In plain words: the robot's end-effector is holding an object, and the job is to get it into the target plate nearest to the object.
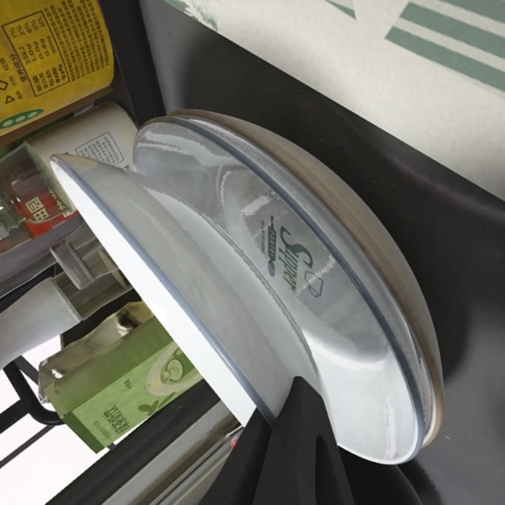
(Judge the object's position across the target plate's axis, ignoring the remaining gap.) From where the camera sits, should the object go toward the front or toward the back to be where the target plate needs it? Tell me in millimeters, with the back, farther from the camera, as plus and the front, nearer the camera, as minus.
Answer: +33 mm
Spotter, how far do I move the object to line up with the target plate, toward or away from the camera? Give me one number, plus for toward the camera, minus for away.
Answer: -33 mm
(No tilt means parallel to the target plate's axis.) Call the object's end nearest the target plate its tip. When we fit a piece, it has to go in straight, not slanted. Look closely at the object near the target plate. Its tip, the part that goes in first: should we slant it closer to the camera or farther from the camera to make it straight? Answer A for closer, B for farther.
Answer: B
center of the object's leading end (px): [240, 290]
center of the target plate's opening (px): [249, 303]
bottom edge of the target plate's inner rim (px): [371, 458]
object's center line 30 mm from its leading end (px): [184, 334]
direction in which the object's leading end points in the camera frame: [0.76, -0.59, 0.28]
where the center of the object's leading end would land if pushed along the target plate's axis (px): [258, 276]
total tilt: 6°
